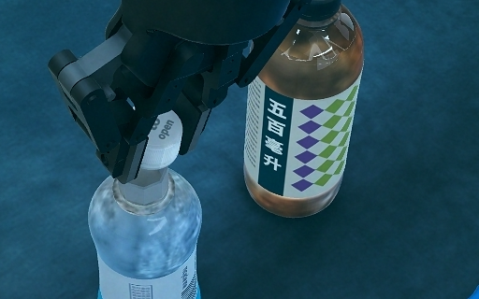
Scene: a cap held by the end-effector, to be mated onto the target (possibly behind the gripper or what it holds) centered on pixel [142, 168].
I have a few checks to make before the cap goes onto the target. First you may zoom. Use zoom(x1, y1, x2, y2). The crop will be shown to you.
zoom(70, 80, 200, 210)
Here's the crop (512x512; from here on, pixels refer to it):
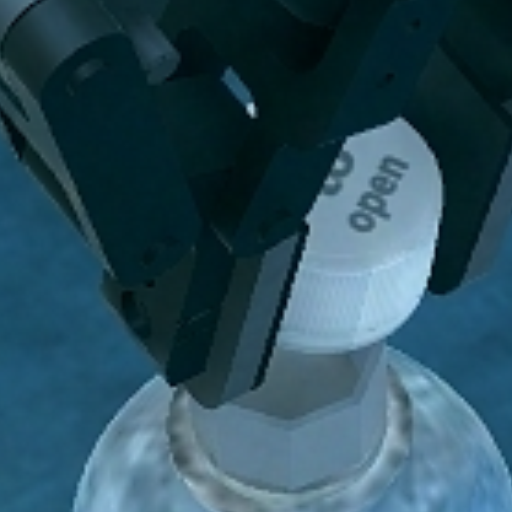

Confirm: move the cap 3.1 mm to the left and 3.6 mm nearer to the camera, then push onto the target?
Not yet. Tilt the cap's rear end 12 degrees to the left, pivoting on its lower end. Then make that move, and slide it straight on.
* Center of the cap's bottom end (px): (305, 254)
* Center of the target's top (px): (285, 345)
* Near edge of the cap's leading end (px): (311, 354)
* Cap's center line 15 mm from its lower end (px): (327, 182)
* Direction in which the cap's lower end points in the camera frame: [-0.23, 0.60, 0.77]
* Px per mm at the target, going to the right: 7.8
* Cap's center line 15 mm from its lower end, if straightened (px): (303, 184)
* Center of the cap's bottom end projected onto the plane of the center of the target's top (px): (308, 321)
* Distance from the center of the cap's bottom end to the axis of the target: 4.8 mm
